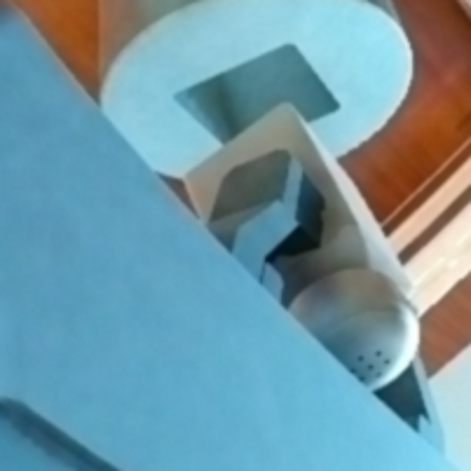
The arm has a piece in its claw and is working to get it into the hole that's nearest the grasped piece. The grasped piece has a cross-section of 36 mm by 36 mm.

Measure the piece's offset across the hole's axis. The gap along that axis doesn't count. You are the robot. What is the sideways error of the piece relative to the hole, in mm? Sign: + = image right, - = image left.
-1.8 mm

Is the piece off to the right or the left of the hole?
It's off to the left.

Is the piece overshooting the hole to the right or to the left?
left

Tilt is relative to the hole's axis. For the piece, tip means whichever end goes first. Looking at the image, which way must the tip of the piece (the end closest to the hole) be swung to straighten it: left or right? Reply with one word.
right

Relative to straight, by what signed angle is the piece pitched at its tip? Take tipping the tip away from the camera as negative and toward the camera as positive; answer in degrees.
-29°

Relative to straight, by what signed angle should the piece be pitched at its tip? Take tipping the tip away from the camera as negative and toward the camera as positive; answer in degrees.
+29°
